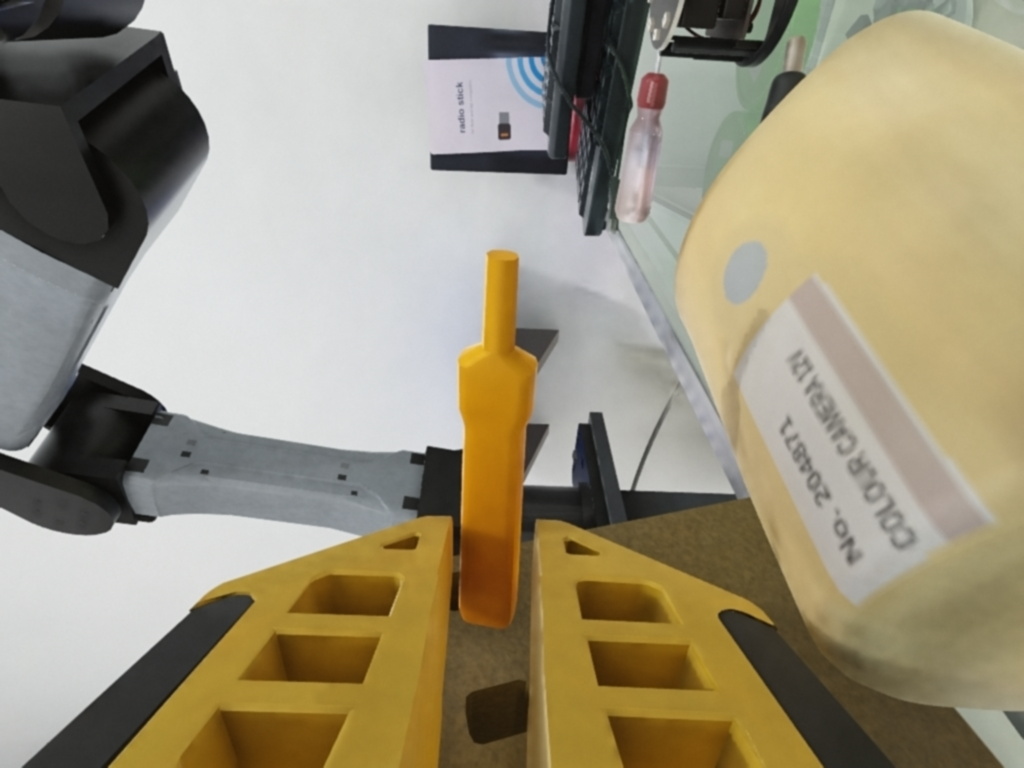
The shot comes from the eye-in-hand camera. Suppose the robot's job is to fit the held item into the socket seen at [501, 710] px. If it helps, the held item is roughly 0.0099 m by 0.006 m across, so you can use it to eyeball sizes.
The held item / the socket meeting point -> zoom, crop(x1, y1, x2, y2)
crop(310, 358, 720, 768)
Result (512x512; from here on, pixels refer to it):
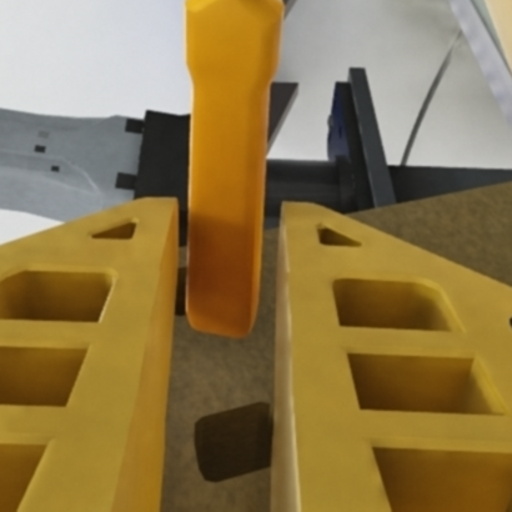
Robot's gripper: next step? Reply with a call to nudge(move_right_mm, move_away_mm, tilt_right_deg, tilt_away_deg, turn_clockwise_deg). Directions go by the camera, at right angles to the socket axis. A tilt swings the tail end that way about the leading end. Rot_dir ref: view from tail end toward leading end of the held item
nudge(3.5, -9.4, 0, 0, -25)
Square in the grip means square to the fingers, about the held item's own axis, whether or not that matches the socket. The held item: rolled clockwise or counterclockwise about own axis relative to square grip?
clockwise
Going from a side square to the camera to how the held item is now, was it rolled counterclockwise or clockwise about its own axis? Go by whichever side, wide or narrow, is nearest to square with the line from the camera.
clockwise
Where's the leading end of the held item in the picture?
[221, 318]
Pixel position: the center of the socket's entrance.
[239, 440]
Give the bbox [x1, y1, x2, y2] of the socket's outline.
[189, 398, 290, 486]
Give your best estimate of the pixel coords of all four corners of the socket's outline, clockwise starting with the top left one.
[189, 420], [272, 398], [290, 461], [202, 486]
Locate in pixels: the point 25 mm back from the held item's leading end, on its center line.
[226, 205]
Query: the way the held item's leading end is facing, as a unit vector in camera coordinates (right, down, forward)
[-0.05, 0.80, 0.60]
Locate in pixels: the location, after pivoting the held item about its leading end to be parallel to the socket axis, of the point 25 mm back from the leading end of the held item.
[226, 206]
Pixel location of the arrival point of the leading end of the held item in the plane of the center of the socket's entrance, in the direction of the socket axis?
[219, 376]
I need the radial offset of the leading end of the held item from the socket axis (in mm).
10.0
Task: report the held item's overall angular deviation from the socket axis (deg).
1
